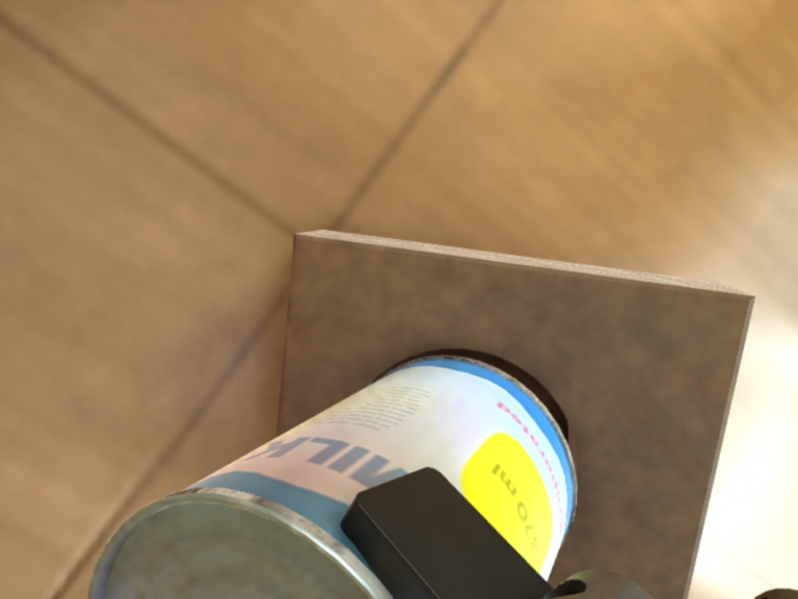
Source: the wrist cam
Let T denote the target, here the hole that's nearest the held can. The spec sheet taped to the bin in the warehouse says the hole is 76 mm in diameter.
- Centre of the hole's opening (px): (456, 462)
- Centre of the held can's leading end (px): (454, 472)
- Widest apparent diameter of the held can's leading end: 248 px
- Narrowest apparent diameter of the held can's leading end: 208 px
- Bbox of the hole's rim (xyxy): [342, 348, 577, 569]
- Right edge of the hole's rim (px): (574, 488)
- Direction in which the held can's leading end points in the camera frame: [0.42, -0.14, 0.90]
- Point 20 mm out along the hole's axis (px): (451, 490)
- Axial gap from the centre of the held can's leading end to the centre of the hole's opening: 10 mm
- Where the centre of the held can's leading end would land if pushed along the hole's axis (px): (457, 458)

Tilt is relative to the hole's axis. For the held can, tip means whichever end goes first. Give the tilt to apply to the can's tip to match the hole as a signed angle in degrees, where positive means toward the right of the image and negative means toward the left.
-15°

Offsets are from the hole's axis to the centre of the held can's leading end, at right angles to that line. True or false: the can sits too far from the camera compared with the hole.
False
